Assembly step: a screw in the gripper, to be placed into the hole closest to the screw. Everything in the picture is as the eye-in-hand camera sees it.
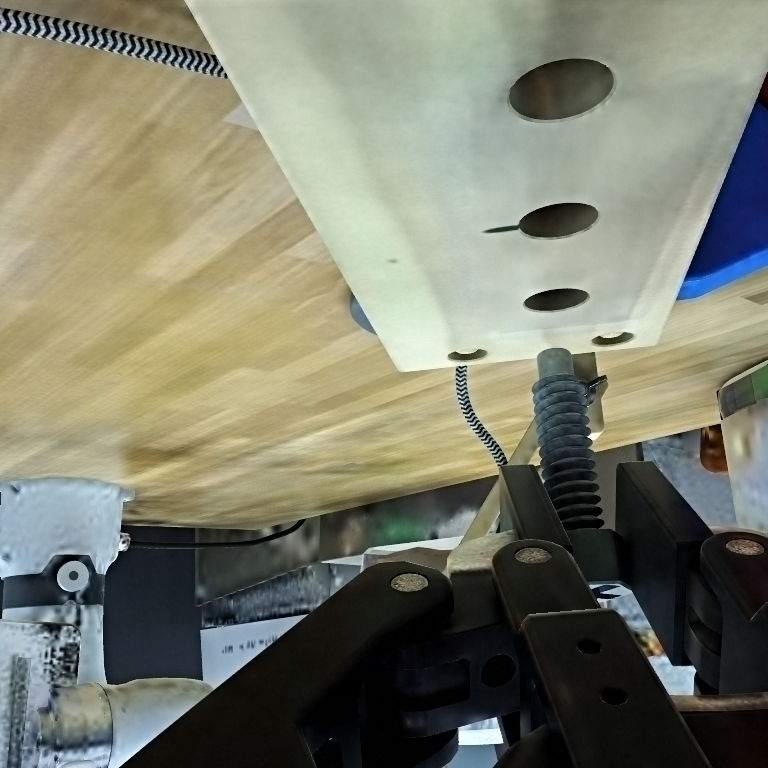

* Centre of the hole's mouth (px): (556, 300)
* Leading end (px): (553, 354)
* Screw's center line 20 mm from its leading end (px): (564, 440)
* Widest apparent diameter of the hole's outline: 64 px
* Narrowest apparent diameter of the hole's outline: 22 px
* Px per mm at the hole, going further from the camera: 1.6
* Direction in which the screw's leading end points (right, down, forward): [-0.03, -0.90, 0.43]
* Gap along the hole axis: 13 mm
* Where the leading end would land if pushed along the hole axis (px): (546, 296)
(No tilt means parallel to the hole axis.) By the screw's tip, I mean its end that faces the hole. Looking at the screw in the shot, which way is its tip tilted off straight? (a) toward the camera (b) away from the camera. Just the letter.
b
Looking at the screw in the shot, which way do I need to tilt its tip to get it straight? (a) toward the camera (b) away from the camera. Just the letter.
a
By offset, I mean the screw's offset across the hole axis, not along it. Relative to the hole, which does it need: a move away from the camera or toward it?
away
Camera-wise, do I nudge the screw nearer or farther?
farther
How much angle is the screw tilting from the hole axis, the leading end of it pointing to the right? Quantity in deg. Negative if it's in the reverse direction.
-1
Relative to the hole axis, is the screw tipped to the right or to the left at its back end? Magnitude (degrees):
Right, 1 degree
